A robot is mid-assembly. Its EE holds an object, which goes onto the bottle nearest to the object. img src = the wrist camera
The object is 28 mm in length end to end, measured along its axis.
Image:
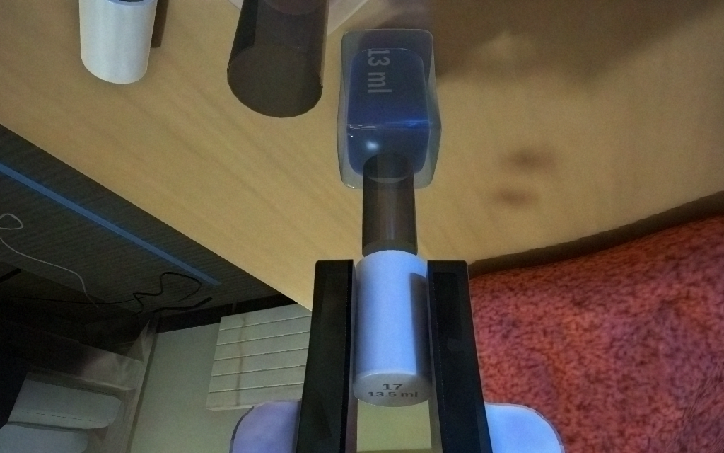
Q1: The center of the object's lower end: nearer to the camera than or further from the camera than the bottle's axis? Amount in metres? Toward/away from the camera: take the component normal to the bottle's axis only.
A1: 0.000 m
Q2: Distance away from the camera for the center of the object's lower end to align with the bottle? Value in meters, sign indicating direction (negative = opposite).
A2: 0.000
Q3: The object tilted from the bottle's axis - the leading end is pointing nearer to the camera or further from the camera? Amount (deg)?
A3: further, 13°
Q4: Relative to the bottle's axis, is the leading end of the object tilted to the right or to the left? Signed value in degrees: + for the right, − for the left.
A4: 1
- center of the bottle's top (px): (389, 252)
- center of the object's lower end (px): (391, 273)
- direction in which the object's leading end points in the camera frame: [0.03, -0.73, 0.69]
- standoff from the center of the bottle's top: 0.006 m
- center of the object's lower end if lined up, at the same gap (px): (390, 274)
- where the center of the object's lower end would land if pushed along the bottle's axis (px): (390, 252)
